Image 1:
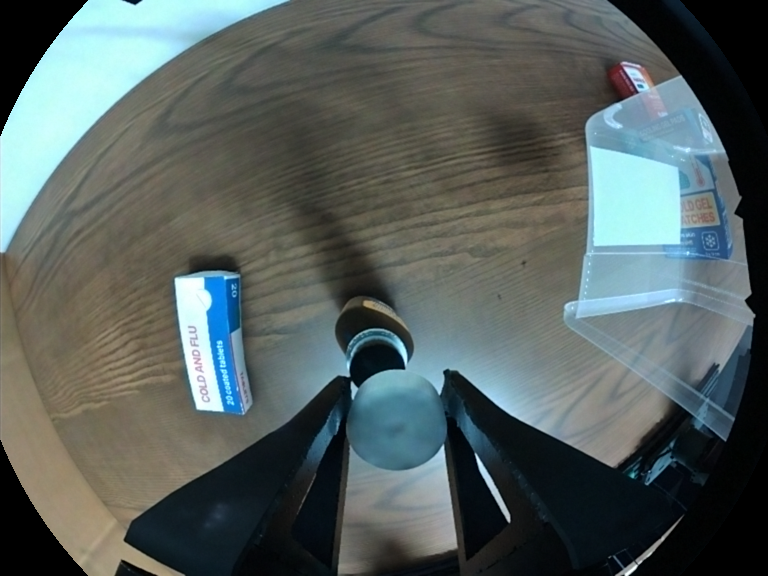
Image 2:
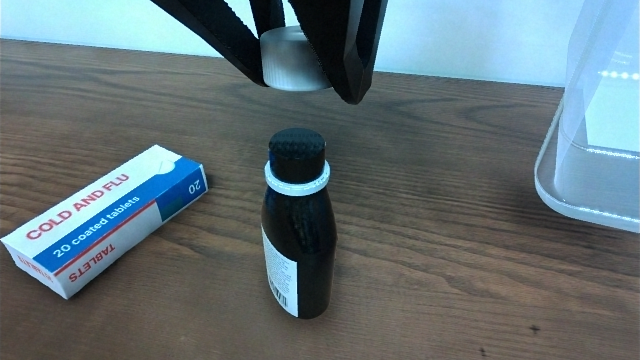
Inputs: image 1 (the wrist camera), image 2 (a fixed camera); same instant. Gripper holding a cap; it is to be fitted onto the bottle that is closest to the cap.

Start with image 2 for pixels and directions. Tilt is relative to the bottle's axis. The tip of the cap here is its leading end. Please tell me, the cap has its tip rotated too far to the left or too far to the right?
Too far to the right.
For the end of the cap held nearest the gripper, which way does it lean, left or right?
left
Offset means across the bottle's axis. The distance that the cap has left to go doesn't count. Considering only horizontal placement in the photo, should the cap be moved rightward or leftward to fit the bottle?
It should be moved leftward.
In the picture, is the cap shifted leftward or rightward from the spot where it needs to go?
It's shifted rightward.
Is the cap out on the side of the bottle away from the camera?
No
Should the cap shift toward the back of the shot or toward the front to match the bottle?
Toward the back
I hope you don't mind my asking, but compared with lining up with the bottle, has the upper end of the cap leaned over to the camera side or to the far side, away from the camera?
Far side
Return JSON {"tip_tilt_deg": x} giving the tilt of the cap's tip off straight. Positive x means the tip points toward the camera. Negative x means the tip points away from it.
{"tip_tilt_deg": 6}
